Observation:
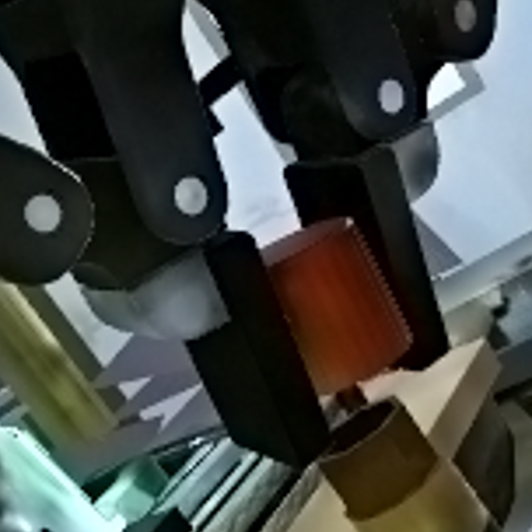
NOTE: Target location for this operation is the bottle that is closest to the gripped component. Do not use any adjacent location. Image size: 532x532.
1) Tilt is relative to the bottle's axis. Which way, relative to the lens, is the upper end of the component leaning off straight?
Toward the lens
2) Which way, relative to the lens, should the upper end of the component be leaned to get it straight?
Away from the lens
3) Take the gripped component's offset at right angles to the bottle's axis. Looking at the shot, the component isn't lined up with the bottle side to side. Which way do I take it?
Left
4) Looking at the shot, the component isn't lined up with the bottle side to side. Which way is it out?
Right
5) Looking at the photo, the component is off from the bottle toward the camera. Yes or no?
Yes
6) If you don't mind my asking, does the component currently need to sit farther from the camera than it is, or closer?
farther
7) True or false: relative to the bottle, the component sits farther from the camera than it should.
False
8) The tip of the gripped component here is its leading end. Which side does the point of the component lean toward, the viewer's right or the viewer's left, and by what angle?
The viewer's left, 9.5°
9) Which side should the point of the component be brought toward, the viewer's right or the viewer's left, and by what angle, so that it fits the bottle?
The viewer's right, 9.5°
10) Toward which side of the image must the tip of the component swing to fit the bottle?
Right
